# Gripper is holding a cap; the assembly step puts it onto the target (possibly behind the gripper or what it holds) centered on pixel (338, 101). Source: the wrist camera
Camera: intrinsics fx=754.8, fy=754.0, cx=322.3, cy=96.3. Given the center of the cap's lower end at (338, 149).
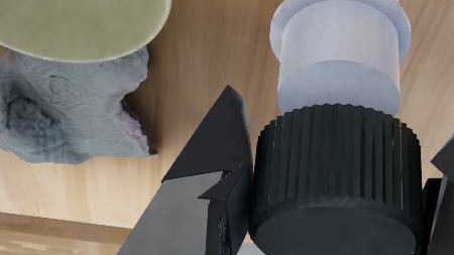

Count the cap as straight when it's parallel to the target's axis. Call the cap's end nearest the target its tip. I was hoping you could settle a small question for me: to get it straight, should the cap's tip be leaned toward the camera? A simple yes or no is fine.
No
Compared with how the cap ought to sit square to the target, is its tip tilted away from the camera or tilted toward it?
Toward it
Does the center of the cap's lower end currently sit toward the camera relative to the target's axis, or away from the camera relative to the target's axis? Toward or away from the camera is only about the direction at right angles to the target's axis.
toward
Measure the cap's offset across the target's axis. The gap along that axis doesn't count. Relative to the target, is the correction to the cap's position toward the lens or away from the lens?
Away from the lens
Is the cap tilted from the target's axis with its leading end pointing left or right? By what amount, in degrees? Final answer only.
0°
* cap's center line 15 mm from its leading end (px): (336, 220)
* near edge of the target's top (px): (339, 59)
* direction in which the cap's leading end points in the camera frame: [0.04, -0.81, 0.58]
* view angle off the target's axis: 50°
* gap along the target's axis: 16.2 mm
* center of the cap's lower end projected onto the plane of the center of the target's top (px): (340, 85)
